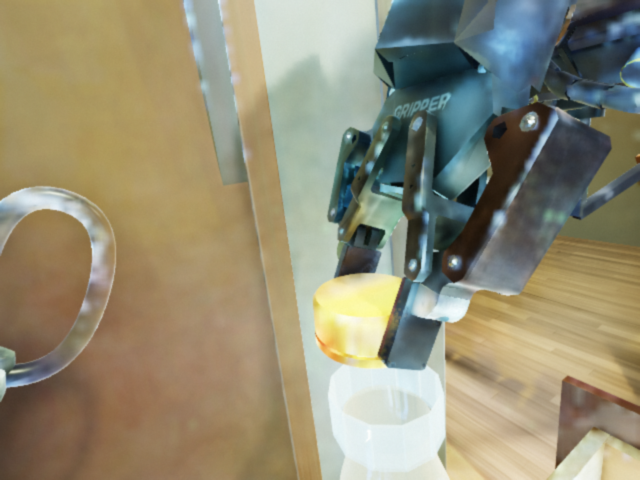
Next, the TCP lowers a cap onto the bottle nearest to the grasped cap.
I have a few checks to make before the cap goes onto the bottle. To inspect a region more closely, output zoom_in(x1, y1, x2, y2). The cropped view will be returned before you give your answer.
zoom_in(310, 240, 520, 450)
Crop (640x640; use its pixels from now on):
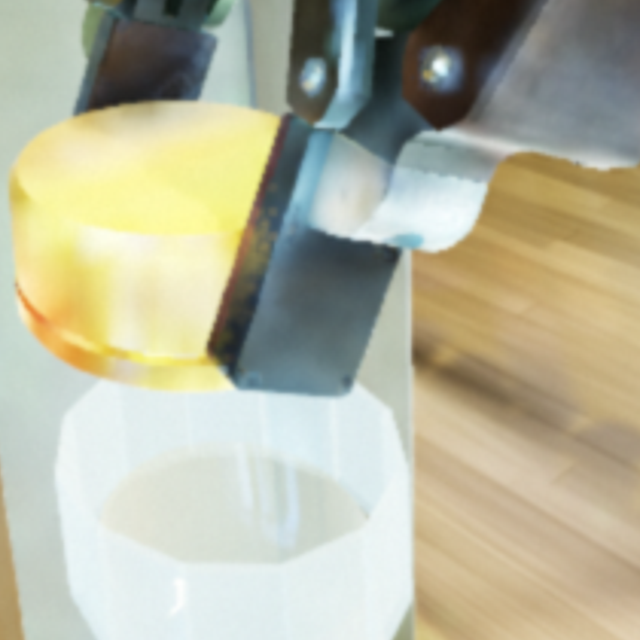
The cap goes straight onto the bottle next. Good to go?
No. Move the cap 5.1 mm right and 27.9 mm toward the camera. Then push it straight on.
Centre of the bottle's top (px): [224, 440]
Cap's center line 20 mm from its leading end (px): [173, 181]
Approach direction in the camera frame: [0.11, 0.96, 0.27]
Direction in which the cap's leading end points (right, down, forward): [0.08, 0.96, 0.26]
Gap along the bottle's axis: 6.1 mm
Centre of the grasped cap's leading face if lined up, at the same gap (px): [222, 402]
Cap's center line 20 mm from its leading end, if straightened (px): [169, 182]
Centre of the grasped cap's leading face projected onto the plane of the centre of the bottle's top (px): [181, 327]
